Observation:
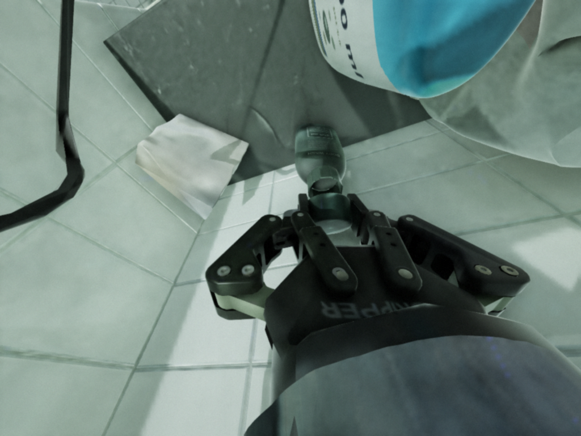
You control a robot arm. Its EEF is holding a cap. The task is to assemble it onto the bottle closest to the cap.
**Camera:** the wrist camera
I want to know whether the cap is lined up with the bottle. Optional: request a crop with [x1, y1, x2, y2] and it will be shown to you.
[280, 170, 380, 270]
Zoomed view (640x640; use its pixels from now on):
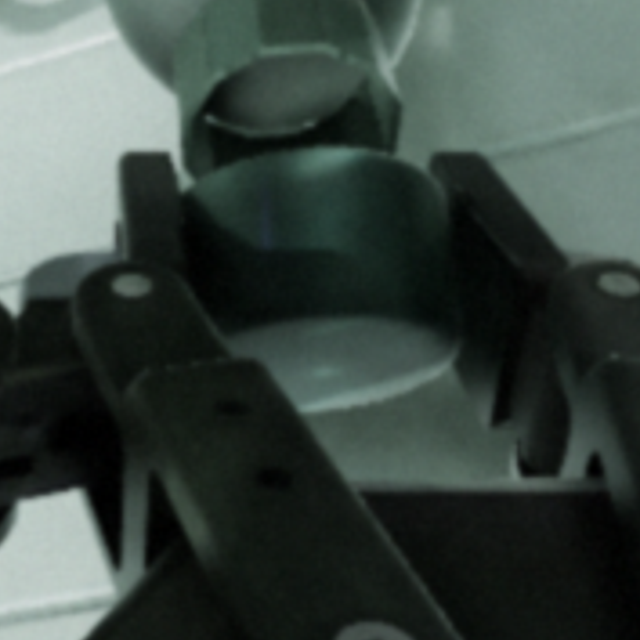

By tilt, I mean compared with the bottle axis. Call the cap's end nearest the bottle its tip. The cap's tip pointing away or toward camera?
toward

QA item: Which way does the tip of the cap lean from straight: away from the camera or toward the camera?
The tip leans 18.4° toward the camera.

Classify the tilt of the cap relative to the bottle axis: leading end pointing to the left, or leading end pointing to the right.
right

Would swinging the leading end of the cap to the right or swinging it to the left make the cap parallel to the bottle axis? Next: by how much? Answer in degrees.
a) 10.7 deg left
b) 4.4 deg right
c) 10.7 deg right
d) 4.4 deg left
d
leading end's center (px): (301, 210)
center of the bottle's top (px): (289, 136)
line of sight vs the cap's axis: 60.6 deg
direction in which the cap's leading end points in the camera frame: [0.00, -0.90, 0.43]
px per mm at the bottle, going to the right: 6.9
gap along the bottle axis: 18.6 mm
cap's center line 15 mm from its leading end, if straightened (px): (316, 287)
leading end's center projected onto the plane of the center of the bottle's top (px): (285, 128)
